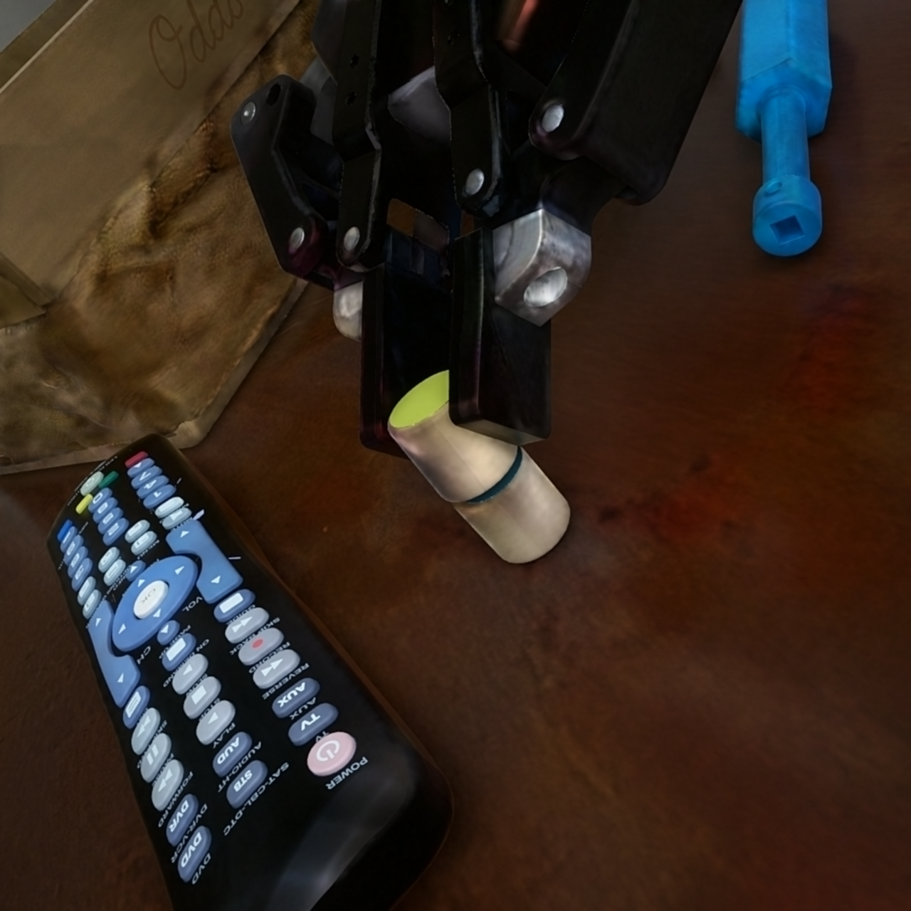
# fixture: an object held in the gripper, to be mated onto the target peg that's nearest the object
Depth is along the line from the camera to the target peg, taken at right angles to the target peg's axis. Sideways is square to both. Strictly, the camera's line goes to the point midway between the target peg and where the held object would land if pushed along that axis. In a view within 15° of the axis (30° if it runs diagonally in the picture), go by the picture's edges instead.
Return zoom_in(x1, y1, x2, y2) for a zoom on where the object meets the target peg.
zoom_in(350, 360, 560, 570)
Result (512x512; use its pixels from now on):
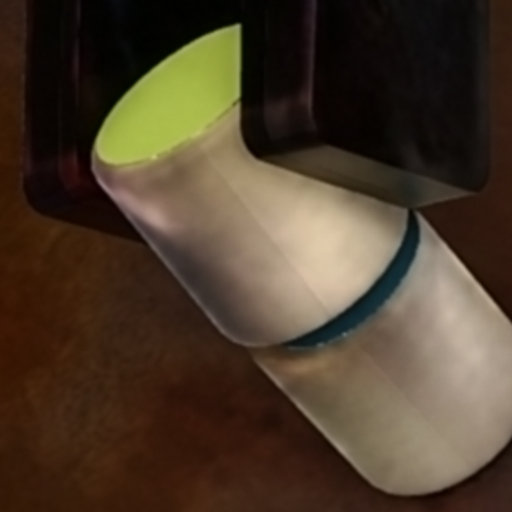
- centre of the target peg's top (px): x=327, y=277
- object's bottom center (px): x=316, y=268
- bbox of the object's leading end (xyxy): [222, 189, 411, 351]
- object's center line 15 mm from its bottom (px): x=212, y=136
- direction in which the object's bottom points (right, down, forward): [0.55, 0.70, 0.44]
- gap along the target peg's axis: 2 mm
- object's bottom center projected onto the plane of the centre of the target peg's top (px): x=328, y=281
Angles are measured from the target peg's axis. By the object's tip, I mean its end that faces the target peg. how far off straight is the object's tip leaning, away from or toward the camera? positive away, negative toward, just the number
-6°
